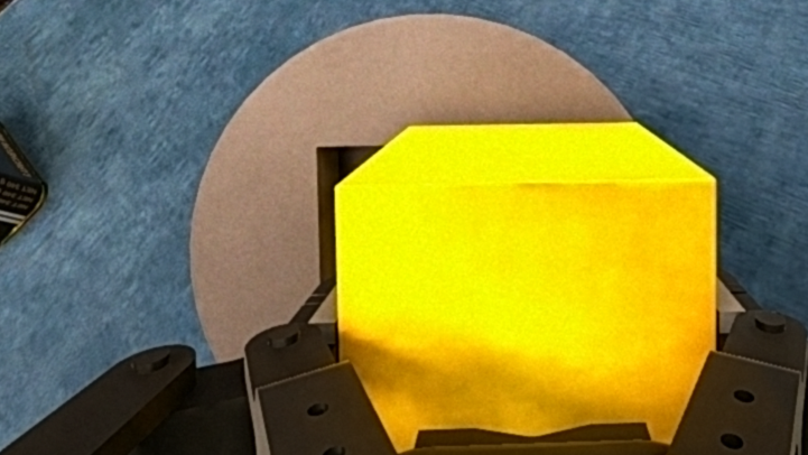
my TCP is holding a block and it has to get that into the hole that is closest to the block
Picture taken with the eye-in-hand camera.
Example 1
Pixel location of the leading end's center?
[525, 236]
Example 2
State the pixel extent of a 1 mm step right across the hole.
3.2
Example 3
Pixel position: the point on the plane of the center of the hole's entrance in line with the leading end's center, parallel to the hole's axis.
[525, 234]
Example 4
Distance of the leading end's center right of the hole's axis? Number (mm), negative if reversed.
26
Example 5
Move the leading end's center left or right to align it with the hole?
left
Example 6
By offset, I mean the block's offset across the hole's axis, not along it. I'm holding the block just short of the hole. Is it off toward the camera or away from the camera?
It's off toward the camera.
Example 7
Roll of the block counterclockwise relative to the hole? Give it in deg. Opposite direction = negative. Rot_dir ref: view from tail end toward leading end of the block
-0.2
